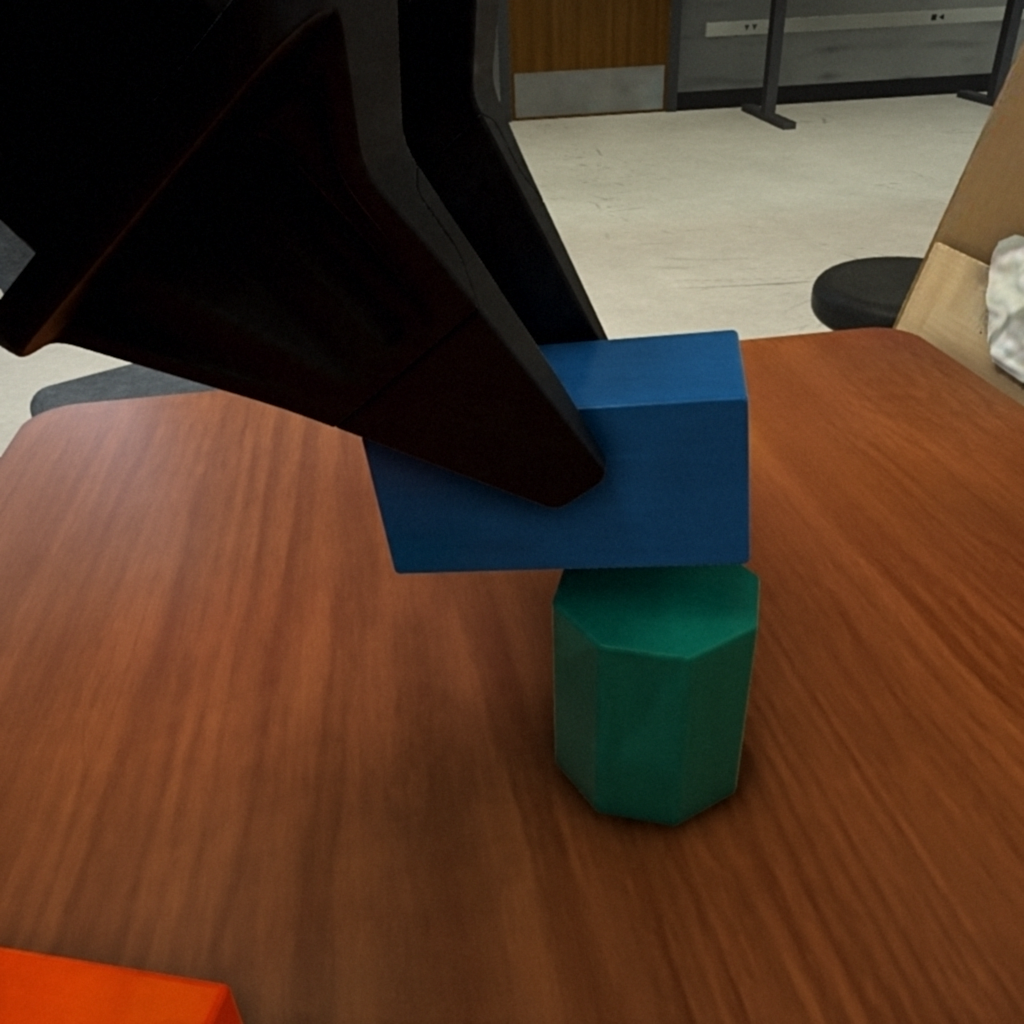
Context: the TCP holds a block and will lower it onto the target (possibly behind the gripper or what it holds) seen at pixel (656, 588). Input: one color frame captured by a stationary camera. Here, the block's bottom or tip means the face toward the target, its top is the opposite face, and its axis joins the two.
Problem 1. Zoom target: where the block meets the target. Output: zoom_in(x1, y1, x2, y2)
zoom_in(240, 310, 810, 880)
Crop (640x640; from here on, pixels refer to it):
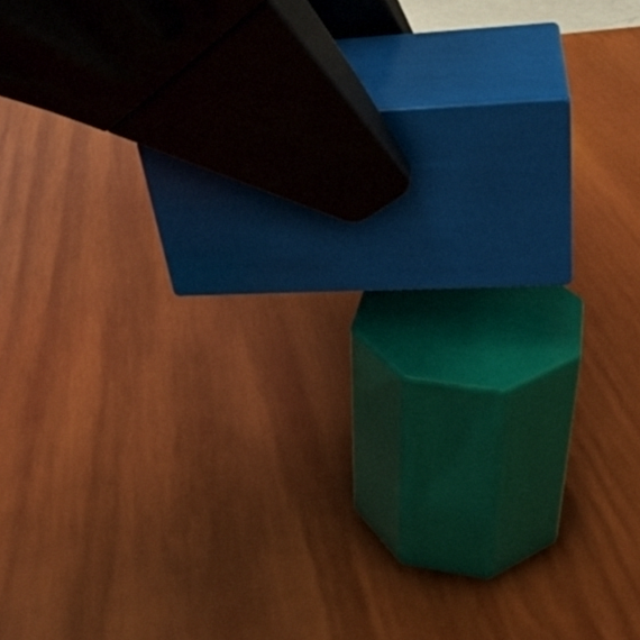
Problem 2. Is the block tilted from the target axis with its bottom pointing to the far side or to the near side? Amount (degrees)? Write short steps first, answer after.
If it were straight, the block would be seen about 57° from end-on
It's seen about 59° from end-on
Its top leans 59 - 57 = 2° to the far side, so its bottom points to the near side
Answer: Near side, 2°
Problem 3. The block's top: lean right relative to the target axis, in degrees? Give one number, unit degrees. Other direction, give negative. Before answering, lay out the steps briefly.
Bottom at [374, 242]
10 mm back along its center line: [367, 187]
If it were straight, that would be at [374, 187]
The difference has a component of 6.9 px left
At about 6.53 px/mm, that's 6.9 / 6.53 = 1.1 mm
Its top leans asin(1.1 / 10) = 6° that way, so its bottom points right
Answer: -6
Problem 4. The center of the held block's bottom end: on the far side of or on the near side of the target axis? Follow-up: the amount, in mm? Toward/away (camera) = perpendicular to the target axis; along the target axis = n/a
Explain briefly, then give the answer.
Bottom at [374, 242], target at [468, 312]
Gap along the axis ≈ 9.1 mm
Pushed straight on, it lands at [374, 289]
Its miss has a component of 19.9 px to the far side
Scale that way ≈ 3.72 px/mm
Offset = 19.9 / 3.72 = 5.3 mm
Answer: Far side, 5.3 mm
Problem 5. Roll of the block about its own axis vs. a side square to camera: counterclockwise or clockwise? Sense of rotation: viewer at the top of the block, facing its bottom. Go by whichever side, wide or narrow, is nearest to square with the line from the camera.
Clockwise
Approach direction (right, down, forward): [0.04, 0.85, 0.53]
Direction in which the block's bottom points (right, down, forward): [0.14, 0.85, 0.50]
